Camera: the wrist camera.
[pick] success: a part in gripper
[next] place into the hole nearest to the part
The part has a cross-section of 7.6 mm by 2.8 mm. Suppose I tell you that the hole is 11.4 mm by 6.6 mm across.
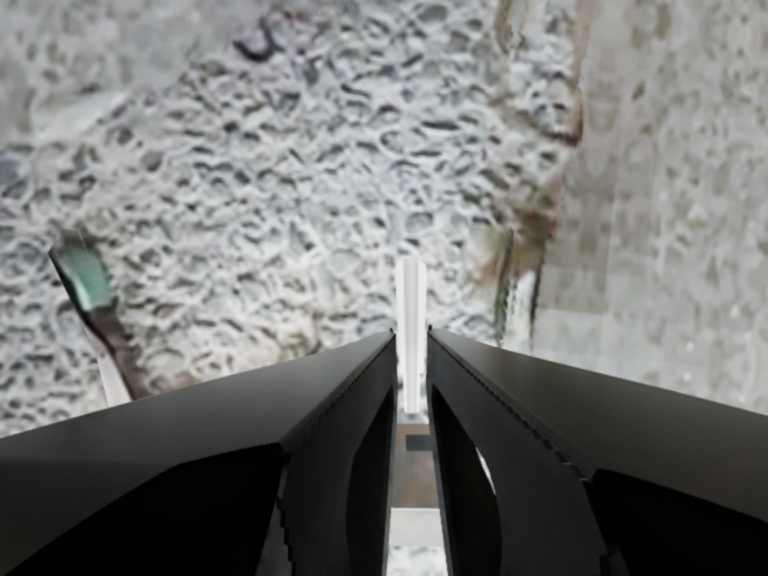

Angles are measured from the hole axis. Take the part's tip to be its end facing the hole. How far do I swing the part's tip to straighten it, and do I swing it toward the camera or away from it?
2.9°, toward the camera
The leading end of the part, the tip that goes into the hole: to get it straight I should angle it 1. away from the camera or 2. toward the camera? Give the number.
2
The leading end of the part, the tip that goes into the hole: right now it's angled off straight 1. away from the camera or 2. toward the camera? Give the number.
1
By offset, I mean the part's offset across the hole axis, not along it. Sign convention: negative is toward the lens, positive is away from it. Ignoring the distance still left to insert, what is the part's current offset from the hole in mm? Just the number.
3
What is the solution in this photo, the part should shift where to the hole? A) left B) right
B
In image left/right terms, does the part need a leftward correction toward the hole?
No
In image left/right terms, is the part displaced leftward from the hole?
Yes
